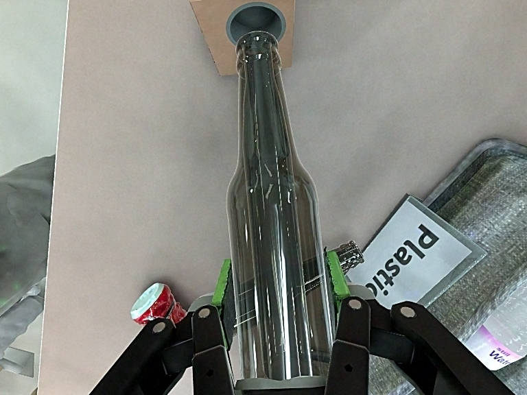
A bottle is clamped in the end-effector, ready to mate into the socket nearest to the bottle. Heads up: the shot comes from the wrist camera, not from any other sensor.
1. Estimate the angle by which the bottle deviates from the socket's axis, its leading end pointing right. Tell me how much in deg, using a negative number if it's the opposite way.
-1
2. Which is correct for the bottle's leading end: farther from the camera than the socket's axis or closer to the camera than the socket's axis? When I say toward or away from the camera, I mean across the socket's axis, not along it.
Farther
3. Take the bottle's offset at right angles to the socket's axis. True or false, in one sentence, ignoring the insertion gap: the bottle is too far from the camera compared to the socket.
True, it is too far from the camera.
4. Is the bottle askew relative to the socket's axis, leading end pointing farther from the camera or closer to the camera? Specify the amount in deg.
Closer, 5°
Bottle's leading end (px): [256, 45]
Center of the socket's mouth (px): [256, 29]
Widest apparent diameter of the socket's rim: 52 px
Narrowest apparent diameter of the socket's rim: 43 px
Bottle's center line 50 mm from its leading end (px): [264, 126]
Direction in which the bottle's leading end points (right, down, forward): [-0.09, -0.99, 0.06]
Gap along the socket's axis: 4 mm
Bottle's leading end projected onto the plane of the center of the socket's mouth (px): [256, 38]
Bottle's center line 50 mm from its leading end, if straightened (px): [263, 123]
